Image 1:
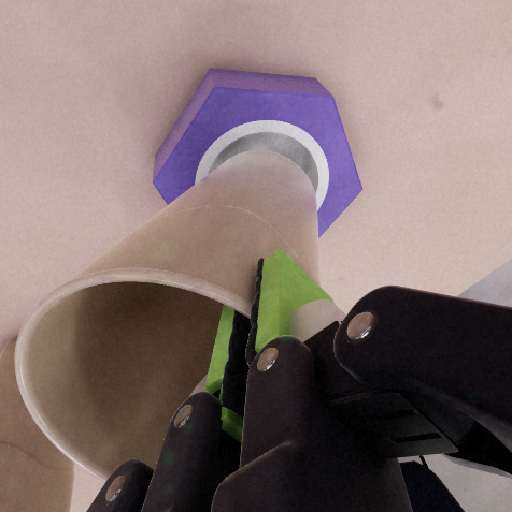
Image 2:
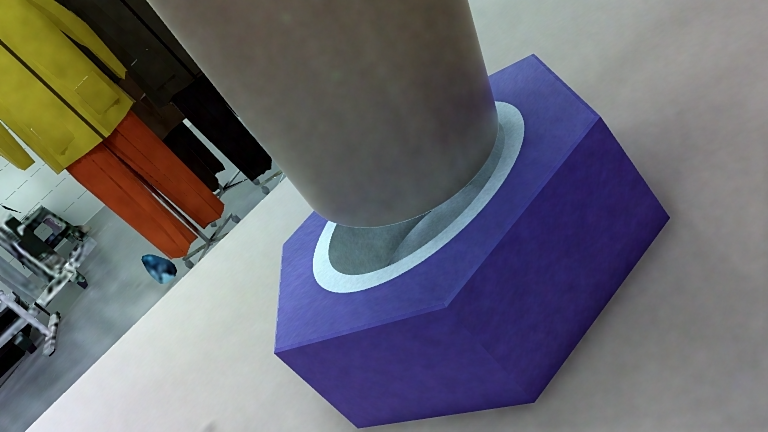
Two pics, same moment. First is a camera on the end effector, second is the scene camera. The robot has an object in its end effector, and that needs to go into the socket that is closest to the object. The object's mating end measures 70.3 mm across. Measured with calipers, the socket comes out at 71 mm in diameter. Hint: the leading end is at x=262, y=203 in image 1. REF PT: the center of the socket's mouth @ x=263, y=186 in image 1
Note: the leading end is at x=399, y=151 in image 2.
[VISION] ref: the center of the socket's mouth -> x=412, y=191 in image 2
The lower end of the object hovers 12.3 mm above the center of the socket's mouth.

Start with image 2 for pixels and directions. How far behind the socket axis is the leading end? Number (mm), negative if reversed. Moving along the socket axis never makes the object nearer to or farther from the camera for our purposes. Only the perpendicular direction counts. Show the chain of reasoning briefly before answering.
Image 2: leading end at x=399, y=151, socket at x=412, y=191
Image 1: leading end at x=262, y=203, socket at x=263, y=186
Let g be the gap along the axis, d the offset away from image 2's camera, and s the offset to the right in image 2
s ≈ 5.1 mm
In image 2 it looks 12.3 mm out along the axis: 0.92 g + 0.4 d = 12.3
In image 1 it looks 9.4 mm out along the axis: 0.49 g + 0.84 d + 0.24 s = 9.4
Solving: g = 12.2 mm, d = 2.6 mm
So: 2.6

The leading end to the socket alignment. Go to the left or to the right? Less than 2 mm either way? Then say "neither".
left

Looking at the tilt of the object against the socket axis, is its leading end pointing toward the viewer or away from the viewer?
away

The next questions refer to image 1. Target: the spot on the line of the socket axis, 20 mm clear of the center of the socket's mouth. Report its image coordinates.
x=269, y=202

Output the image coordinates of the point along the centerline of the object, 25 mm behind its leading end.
x=254, y=219

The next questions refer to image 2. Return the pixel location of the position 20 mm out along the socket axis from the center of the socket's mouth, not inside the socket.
x=373, y=147

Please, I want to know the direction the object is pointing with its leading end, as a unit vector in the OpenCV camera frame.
[0.37, 0.66, 0.66]

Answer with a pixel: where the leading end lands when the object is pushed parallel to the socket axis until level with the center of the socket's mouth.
x=421, y=178

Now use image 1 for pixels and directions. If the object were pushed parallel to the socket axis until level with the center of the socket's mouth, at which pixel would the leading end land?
x=259, y=193

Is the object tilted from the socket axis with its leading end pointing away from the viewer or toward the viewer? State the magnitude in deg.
14° away

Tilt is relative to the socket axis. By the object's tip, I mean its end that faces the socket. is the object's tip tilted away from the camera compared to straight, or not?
yes
